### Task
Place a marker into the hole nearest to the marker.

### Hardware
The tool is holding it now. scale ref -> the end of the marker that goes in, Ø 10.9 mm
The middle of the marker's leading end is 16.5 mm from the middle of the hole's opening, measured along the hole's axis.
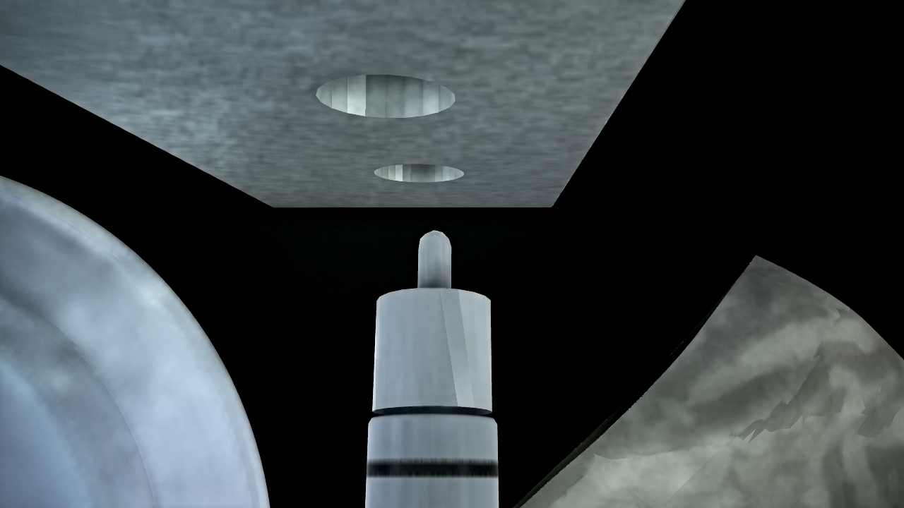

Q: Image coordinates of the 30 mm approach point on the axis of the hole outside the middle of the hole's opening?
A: (382, 360)
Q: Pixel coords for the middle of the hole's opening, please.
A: (386, 98)
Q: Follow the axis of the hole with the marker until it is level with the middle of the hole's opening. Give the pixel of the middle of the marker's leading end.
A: (436, 70)
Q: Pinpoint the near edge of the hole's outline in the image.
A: (384, 74)
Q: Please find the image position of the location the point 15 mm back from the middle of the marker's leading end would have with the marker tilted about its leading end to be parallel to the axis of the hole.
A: (433, 383)
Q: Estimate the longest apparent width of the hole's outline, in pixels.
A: 138
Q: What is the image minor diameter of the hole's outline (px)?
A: 43
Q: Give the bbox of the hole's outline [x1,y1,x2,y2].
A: [316, 74, 455, 117]
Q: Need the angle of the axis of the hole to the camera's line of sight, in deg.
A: 72
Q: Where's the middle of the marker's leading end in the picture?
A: (435, 231)
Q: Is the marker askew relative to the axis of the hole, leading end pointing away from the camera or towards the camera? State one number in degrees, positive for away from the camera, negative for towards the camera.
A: 13
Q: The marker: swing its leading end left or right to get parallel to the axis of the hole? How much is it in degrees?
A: 1 degree left
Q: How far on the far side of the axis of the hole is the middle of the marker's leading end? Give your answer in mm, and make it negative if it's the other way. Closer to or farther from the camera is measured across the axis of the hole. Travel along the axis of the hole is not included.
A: -9.5
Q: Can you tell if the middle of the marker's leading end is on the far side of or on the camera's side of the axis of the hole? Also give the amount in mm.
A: 9.5 mm to the camera's side
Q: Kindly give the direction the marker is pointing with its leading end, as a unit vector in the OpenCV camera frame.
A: [0.00, -0.95, 0.31]
